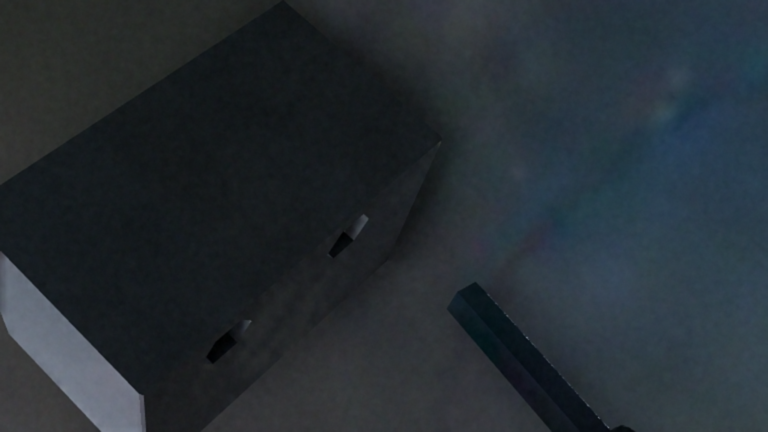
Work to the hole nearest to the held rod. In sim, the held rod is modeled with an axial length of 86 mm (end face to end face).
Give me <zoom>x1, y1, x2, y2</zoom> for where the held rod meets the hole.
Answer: <zoom>240, 40, 620, 420</zoom>
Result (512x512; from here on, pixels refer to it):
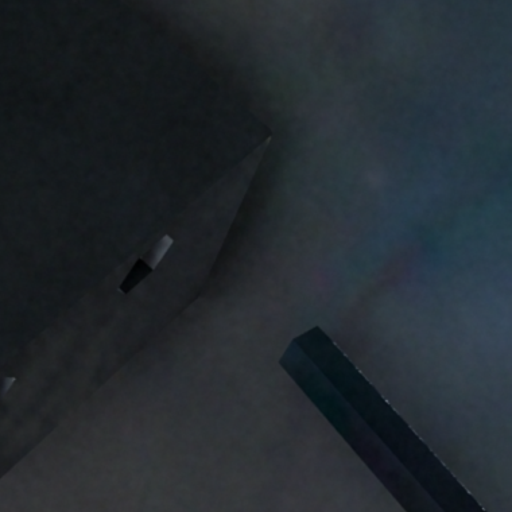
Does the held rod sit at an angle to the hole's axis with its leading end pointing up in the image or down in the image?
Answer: Up
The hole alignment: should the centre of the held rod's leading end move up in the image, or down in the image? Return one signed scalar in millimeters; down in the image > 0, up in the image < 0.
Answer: +5.7
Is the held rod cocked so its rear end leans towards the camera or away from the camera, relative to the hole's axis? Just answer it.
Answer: Towards
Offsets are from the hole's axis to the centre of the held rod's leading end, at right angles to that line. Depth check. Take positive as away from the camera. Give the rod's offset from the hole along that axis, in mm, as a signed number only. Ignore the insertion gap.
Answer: +3.3
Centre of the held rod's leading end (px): (302, 348)
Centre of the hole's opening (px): (145, 264)
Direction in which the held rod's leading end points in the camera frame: [-0.56, -0.64, 0.53]
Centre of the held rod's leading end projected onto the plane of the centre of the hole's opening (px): (179, 236)
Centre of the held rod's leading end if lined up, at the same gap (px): (271, 380)
